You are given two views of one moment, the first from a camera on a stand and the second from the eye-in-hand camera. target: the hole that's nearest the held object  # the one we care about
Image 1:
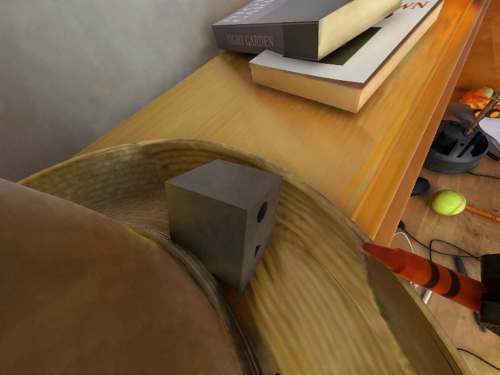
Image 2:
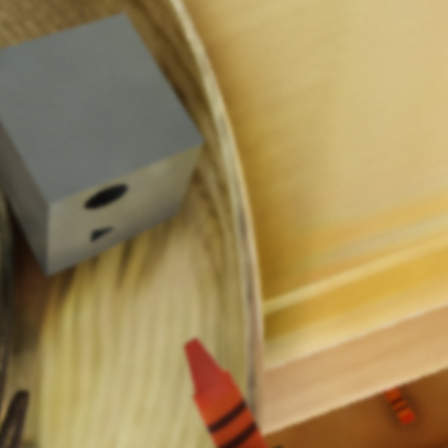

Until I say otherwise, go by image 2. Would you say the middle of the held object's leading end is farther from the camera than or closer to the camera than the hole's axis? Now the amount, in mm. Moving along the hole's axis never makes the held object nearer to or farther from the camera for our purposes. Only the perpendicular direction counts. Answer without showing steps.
closer, 0.7 mm

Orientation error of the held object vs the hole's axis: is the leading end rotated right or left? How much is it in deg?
right, 4°

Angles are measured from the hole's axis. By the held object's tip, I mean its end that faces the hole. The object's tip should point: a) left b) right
a

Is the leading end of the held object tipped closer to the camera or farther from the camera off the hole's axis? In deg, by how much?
closer, 5°

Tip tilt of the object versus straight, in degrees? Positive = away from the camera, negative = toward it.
-5°
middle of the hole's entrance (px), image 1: (262, 212)
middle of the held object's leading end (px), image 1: (362, 245)
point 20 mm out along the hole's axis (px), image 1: (315, 230)
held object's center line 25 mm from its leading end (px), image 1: (458, 287)
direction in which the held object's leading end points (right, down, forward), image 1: [-0.86, -0.37, 0.34]
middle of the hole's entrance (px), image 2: (106, 197)
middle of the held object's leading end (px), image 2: (189, 339)
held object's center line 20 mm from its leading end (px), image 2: (234, 431)
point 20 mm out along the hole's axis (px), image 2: (153, 278)
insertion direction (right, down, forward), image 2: [-0.53, -0.83, 0.18]
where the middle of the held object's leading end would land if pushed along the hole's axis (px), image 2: (105, 196)
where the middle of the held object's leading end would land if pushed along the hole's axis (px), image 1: (262, 211)
